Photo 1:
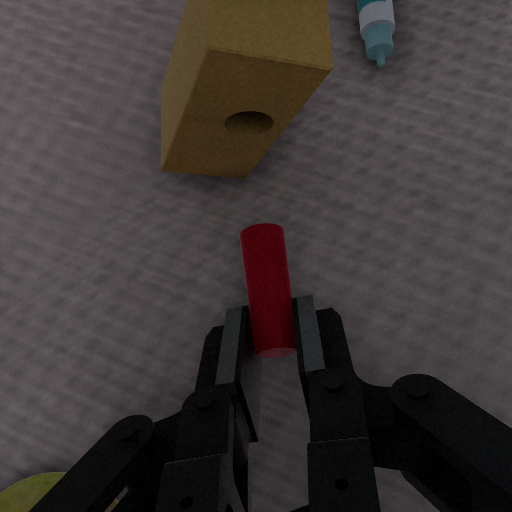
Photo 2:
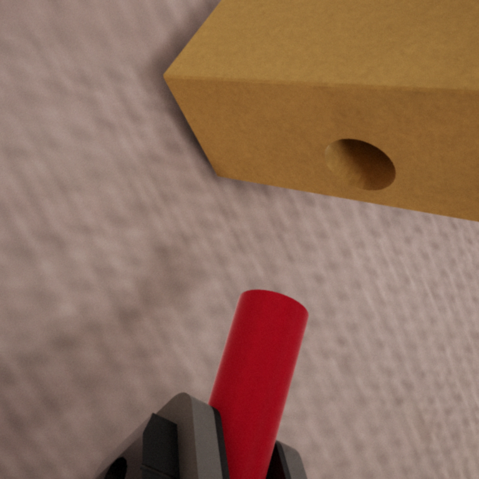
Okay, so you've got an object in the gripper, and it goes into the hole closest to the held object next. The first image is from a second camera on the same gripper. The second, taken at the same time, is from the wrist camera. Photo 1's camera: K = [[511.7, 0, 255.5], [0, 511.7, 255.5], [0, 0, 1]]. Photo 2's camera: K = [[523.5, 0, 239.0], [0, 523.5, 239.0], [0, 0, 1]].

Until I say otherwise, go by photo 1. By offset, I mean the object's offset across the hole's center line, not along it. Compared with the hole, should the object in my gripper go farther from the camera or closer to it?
It should go closer to the camera.
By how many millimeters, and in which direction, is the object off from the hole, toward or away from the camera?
7 mm away from the camera
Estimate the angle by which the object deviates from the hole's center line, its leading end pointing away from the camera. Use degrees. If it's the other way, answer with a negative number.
11
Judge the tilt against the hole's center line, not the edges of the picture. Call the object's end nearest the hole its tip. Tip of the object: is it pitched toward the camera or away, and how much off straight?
Away, 11°
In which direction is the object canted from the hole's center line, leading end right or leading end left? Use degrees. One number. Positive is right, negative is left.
-4
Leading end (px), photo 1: (261, 234)
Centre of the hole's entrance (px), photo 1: (248, 123)
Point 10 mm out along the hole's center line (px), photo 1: (250, 151)
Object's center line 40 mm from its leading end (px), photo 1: (276, 351)
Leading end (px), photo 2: (273, 307)
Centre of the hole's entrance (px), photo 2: (359, 165)
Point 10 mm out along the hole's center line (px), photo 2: (342, 199)
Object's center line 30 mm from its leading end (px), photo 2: (232, 455)
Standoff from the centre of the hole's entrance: 37 mm
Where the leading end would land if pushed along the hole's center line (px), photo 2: (340, 176)
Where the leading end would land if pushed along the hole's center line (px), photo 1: (257, 133)
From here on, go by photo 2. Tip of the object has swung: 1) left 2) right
1
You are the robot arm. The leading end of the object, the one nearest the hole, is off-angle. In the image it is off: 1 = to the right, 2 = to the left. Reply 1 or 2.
2
